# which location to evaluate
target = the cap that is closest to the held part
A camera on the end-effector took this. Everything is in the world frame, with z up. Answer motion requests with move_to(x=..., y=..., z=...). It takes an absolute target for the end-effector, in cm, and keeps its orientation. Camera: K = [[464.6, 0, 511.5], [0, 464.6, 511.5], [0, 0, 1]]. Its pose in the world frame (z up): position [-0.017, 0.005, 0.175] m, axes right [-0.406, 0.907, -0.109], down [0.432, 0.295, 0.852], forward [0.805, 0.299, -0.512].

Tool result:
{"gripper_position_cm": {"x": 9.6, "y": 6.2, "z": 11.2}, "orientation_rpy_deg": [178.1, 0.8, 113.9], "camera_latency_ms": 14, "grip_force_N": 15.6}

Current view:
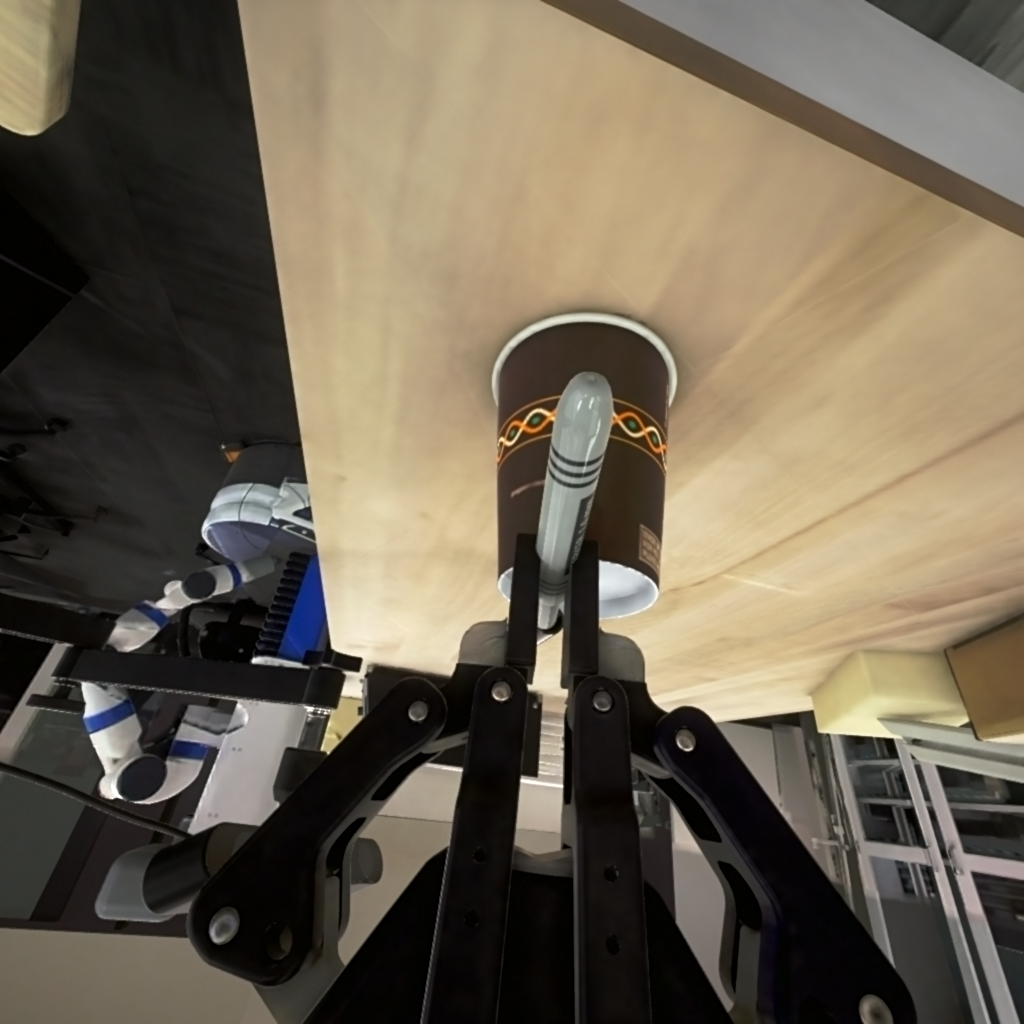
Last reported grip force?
15.6 N
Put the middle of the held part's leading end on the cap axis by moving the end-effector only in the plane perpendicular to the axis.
move_to(x=9.5, y=6.8, z=10.8)
